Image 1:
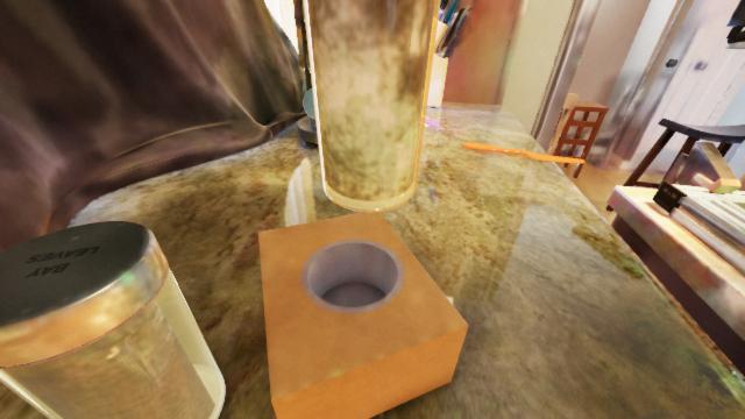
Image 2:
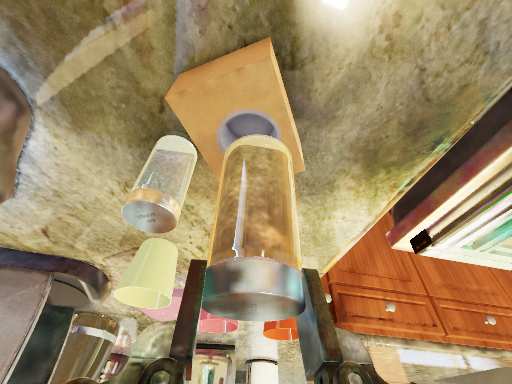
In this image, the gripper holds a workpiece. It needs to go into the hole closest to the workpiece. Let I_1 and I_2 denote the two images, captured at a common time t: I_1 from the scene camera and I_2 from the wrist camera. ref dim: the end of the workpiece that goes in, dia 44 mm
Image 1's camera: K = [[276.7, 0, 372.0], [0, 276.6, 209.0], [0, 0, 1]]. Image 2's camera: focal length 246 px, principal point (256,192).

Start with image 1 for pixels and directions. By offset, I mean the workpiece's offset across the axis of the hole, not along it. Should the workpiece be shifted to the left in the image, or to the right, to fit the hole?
It should be shifted to the left.

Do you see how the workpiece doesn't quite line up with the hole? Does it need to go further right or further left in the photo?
It needs to go further left.

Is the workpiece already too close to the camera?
No

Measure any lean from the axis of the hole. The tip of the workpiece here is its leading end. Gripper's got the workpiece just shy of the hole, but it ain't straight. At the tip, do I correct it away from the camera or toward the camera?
Toward

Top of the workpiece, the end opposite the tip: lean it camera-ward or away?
Away
